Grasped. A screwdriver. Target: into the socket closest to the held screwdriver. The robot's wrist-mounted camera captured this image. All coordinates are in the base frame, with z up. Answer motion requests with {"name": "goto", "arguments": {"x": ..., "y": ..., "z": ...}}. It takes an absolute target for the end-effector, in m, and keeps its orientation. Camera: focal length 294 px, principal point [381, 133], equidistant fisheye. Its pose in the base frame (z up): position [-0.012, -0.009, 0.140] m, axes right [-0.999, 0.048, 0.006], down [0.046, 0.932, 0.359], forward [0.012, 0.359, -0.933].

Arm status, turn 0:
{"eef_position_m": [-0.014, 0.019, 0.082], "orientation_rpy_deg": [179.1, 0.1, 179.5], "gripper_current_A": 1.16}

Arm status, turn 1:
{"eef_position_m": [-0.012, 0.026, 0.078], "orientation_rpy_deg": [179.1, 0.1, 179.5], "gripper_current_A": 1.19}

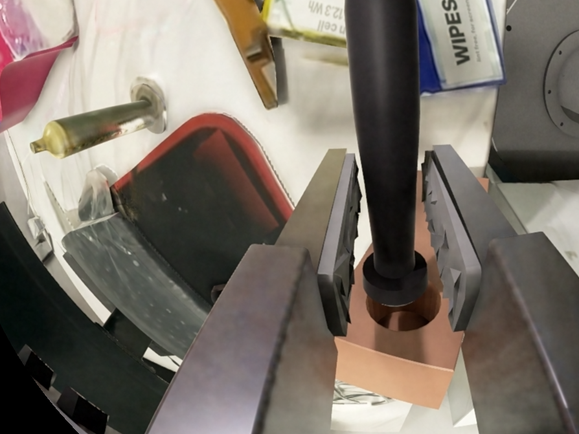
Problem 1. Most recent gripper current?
1.19 A
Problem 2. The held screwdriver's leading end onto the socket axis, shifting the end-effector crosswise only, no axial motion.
{"name": "goto", "arguments": {"x": -0.014, "y": 0.026, "z": 0.077}}
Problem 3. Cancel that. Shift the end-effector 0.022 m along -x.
{"name": "goto", "arguments": {"x": -0.034, "y": 0.026, "z": 0.078}}
